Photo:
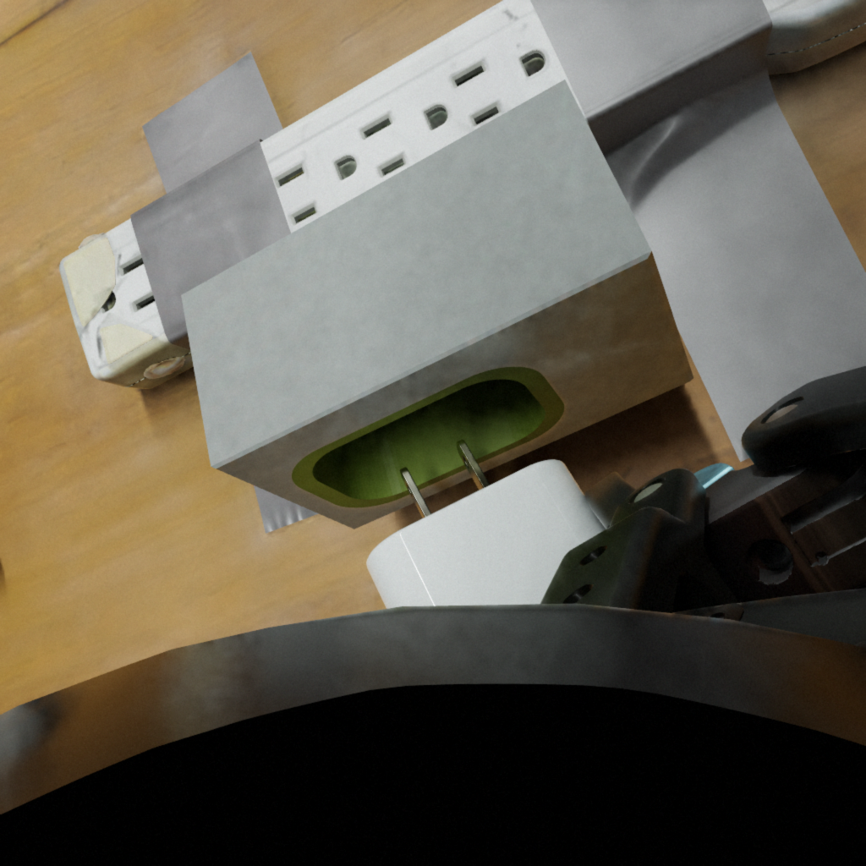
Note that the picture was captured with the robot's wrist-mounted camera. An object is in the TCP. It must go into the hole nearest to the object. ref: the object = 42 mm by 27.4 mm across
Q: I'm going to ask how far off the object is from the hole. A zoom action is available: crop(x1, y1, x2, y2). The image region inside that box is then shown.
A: crop(180, 290, 580, 690)
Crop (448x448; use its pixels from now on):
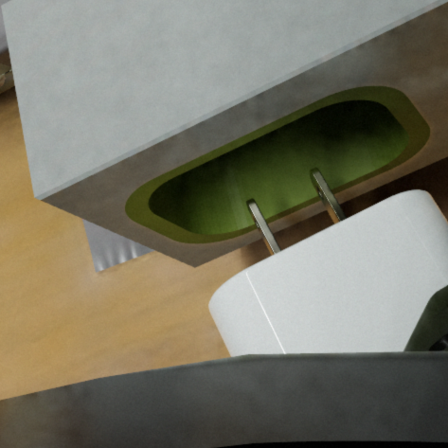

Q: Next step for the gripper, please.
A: Tilt the object's tail end 11° to the left, pivoting on its leading end. Turn it 19° anticlockwise, as seen from its tail end. Then slide it straight in.

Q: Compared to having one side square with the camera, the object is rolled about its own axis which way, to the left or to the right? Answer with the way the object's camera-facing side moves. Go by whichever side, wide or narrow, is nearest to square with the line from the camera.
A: right

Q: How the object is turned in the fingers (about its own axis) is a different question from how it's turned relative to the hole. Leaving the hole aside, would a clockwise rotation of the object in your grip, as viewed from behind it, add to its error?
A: Yes

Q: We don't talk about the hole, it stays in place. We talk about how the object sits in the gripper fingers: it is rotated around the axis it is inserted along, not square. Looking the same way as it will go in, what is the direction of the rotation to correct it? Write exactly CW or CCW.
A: CCW
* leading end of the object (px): [281, 187]
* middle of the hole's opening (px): [280, 173]
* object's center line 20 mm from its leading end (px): [332, 280]
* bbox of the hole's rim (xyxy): [149, 100, 408, 233]
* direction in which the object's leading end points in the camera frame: [-0.44, -0.78, 0.44]
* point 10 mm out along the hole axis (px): [296, 222]
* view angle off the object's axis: 65°
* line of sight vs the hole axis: 65°
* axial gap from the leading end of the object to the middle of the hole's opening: 2.7 mm
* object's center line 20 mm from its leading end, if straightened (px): [312, 289]
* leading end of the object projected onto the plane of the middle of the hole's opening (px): [277, 174]
